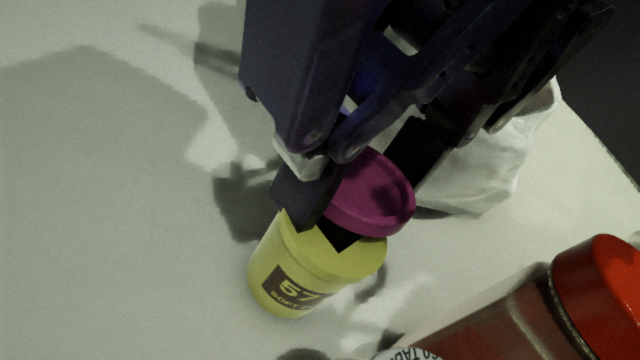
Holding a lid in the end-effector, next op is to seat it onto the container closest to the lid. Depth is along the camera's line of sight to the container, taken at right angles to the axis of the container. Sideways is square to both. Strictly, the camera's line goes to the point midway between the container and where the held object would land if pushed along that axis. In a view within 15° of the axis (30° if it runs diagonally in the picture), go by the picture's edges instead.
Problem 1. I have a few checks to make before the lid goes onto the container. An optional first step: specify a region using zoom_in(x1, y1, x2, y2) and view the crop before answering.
zoom_in(190, 60, 460, 330)
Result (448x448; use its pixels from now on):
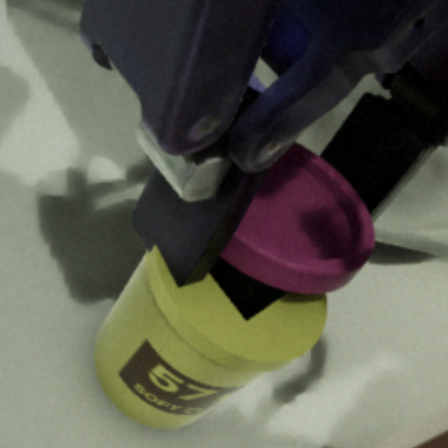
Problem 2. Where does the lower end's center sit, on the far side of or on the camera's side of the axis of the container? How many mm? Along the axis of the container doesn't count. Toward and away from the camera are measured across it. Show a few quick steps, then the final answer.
Lower end at (270, 211), container at (245, 270)
Gap along the axis ≈ 5.0 mm
Pushed straight on, it lands at (260, 223)
Its miss has a component of 43.9 px away from the camera
Scale that way ≈ 2.73 px/mm
Offset = 43.9 / 2.73 = 16.1 mm
Answer: far side, 16.1 mm
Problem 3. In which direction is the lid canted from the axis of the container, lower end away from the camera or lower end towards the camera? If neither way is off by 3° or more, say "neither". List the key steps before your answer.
If it were straight, the lid would be seen about 52° from end-on
It's seen about 56° from end-on
Its top leans 56 - 52 = 4° away from the camera, so its lower end points towards the camera
Answer: towards
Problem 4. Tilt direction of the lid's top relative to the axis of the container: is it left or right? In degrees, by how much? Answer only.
left, 7°
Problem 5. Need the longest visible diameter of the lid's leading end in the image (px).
207 px
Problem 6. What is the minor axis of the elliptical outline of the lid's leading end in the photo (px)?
116 px
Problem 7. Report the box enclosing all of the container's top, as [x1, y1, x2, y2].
[155, 191, 327, 362]
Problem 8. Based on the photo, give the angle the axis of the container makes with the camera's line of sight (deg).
47°
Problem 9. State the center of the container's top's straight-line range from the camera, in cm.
14.7 cm
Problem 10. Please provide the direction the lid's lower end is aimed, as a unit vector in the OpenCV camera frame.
[-0.41, 0.70, 0.58]
